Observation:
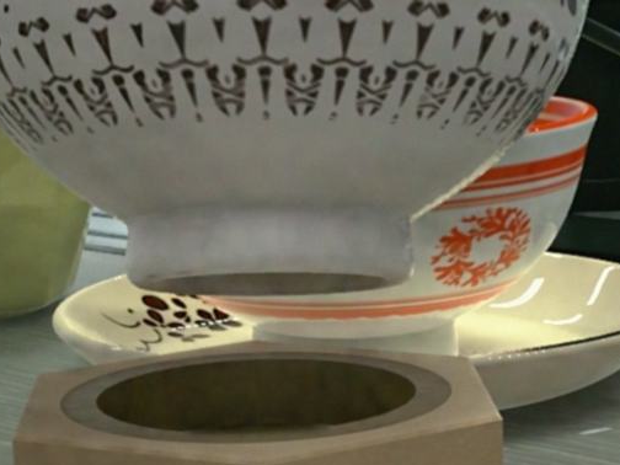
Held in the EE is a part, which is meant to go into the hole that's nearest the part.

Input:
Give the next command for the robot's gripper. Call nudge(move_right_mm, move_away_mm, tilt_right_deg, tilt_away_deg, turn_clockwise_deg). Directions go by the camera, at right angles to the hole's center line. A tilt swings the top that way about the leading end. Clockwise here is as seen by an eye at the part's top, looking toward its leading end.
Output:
nudge(-3.0, 2.7, -1, -15, 0)
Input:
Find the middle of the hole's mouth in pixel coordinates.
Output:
(256, 393)
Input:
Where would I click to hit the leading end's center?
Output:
(270, 285)
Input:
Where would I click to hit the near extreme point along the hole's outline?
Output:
(257, 433)
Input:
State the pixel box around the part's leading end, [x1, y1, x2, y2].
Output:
[127, 271, 411, 297]
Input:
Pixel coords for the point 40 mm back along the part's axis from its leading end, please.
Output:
(267, 50)
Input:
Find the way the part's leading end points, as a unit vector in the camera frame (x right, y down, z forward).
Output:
[0.01, 1.00, -0.06]
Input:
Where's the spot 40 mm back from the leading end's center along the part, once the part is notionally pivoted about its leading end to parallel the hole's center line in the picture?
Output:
(261, 46)
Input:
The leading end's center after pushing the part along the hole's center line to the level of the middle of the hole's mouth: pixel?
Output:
(274, 396)
